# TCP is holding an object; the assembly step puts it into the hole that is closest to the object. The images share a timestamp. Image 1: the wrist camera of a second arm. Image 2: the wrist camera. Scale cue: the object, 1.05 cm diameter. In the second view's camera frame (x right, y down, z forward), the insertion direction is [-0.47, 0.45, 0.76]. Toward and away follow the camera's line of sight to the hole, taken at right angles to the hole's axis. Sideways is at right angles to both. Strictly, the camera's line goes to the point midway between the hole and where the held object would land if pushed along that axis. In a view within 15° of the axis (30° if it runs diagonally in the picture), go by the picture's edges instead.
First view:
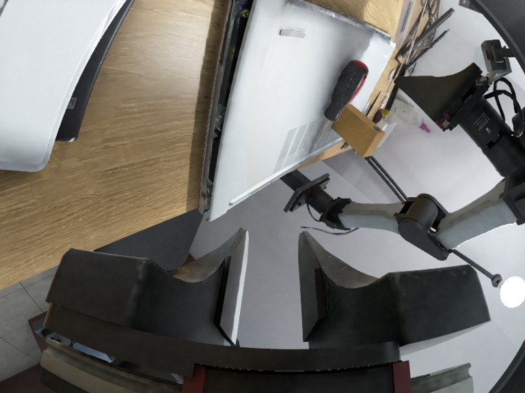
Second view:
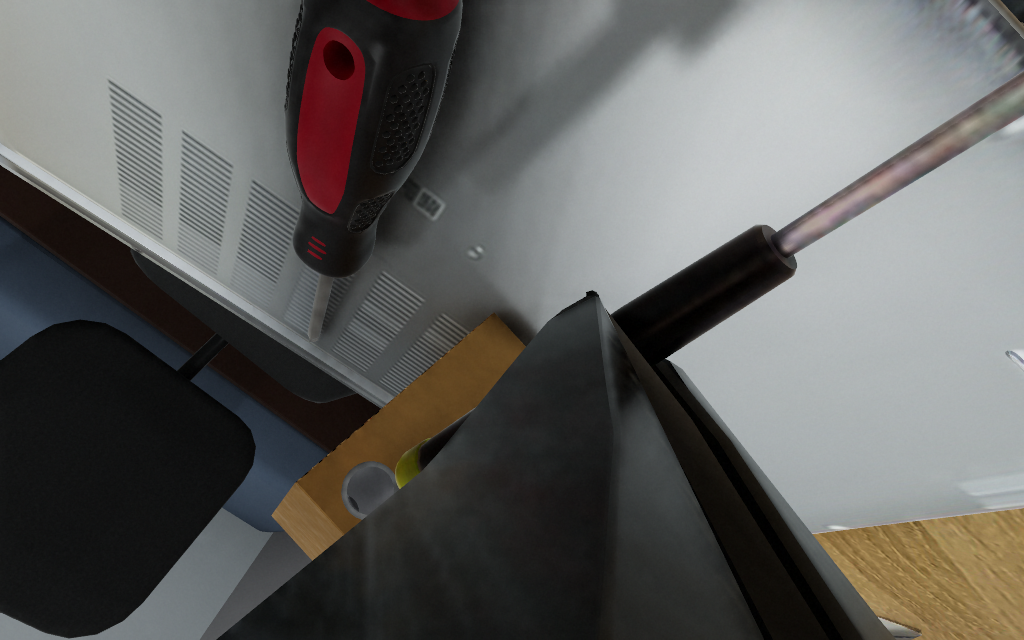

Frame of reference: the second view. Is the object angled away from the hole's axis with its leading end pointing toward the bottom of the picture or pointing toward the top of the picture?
down

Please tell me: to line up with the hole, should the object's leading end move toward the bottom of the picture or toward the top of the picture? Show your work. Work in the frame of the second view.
Leading end at (413, 476), hole at (370, 490)
Gap along the axis ≈ 23.6 mm
Pushed straight in, it lands at (383, 497)
Its miss has a component of 5.9 px toward the bottom of the picture
Scale that way ≈ 4.17 px/mm
Offset = 5.9 / 4.17 = 1.4 mm
=> up

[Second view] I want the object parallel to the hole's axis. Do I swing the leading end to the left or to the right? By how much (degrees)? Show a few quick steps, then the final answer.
Leading end at (413, 476)
50 mm back along its center line: (563, 383)
If it were straight, that would be at (528, 399)
The difference has a component of 38.7 px to the right
At about 5.95 px/mm, that's 38.7 / 5.95 = 6.5 mm
Its tail end leans asin(6.5 / 50) = 7° that way, so its leading end points to the left
=> right, 7°

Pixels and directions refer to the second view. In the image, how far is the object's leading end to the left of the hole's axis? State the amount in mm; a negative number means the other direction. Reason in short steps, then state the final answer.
Leading end at (413, 476), hole at (370, 490)
Gap along the axis ≈ 23.6 mm
Pushed straight in, it lands at (383, 497)
Its miss has a component of 12.9 px to the right
Scale that way ≈ 3.99 px/mm
Offset = 12.9 / 3.99 = 3.2 mm
=> -3.2

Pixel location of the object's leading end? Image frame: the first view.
(384, 116)

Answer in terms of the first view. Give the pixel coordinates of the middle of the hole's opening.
(376, 128)

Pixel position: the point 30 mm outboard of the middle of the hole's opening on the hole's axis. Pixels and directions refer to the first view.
(385, 112)

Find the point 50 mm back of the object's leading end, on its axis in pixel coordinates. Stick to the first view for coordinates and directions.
(396, 86)

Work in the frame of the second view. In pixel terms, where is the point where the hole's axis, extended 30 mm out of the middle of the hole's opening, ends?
(409, 460)

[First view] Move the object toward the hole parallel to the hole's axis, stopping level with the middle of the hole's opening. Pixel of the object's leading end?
(377, 128)

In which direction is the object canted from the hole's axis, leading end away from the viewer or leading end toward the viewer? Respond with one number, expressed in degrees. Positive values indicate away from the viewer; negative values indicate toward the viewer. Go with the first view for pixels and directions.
-6

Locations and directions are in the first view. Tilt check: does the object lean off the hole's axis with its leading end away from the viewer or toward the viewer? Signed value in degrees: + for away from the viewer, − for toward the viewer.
-6

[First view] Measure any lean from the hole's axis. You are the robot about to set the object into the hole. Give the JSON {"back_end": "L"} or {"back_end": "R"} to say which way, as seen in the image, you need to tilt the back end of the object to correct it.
{"back_end": "R"}

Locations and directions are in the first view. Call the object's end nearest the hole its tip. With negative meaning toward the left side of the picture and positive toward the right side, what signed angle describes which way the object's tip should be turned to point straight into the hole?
-7°
